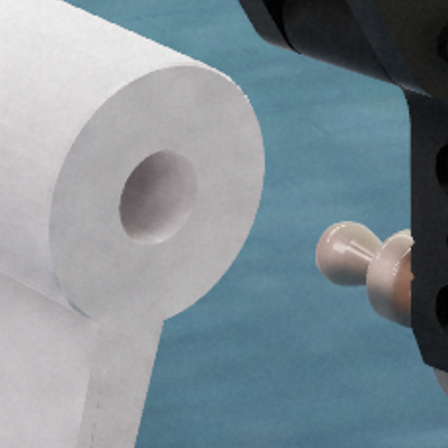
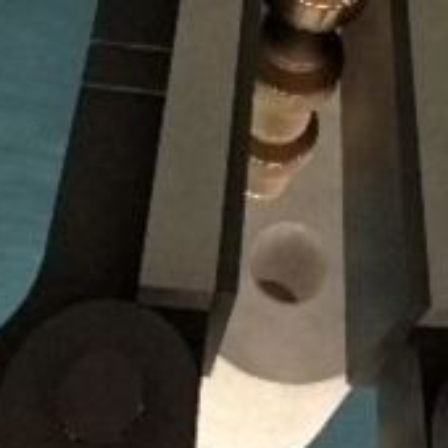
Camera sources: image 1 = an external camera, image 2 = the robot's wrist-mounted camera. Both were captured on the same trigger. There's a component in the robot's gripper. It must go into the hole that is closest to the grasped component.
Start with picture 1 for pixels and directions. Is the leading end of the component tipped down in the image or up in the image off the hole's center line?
Down

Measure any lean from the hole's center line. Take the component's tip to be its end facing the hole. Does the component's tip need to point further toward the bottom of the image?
No

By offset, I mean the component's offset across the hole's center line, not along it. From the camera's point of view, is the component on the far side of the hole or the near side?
The far side

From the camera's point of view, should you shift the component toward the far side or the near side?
The near side
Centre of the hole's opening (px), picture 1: (158, 197)
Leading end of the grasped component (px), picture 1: (331, 247)
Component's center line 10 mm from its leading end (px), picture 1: (390, 270)
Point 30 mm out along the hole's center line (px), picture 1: (321, 277)
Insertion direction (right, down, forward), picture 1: [-0.61, -0.29, 0.74]
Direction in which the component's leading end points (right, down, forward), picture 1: [-0.63, -0.24, 0.73]
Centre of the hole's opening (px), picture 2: (290, 262)
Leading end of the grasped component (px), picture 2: (257, 178)
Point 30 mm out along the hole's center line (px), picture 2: (333, 164)
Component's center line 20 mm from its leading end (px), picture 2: (278, 103)
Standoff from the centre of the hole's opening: 22 mm
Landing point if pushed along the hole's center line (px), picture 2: (233, 249)
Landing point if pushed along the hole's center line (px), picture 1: (212, 190)
